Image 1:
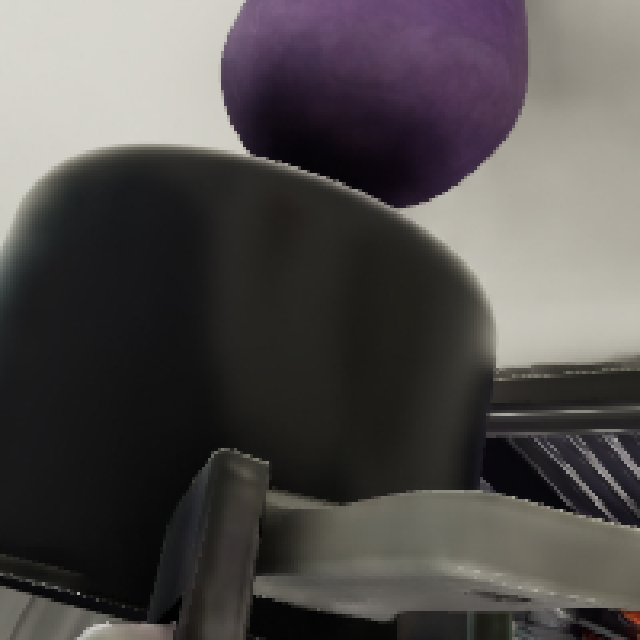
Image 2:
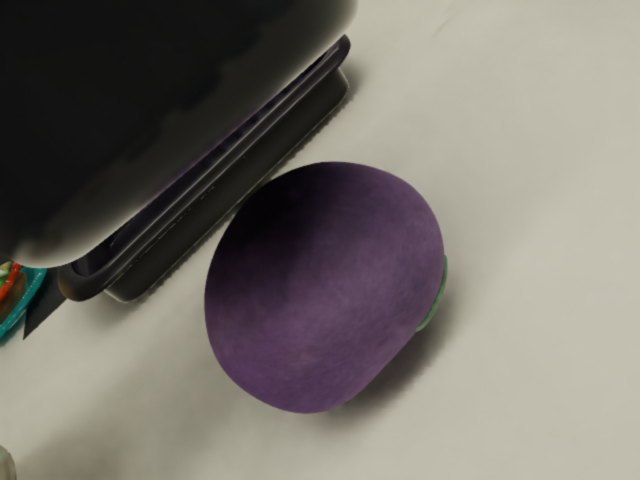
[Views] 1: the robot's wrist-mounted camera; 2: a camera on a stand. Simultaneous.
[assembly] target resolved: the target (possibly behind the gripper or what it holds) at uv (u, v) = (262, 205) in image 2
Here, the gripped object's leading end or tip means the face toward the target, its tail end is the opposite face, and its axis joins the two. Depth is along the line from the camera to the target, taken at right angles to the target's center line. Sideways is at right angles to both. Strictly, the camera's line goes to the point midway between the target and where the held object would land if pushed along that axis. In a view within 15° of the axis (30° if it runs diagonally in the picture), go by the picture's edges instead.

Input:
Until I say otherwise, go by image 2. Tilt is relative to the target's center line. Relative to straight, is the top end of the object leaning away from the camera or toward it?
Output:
It leans 16 degrees away from the camera.

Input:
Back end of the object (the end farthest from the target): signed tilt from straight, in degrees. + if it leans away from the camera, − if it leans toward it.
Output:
16°

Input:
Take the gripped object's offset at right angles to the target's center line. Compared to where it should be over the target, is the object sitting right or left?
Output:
right

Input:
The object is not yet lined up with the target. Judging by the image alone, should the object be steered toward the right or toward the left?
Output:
Toward the left

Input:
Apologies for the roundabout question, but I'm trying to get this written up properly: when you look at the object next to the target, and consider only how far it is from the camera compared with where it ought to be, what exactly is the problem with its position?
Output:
It's too far from the camera

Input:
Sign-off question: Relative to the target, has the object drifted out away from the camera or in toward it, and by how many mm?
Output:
Out away from the camera, 3.4 mm
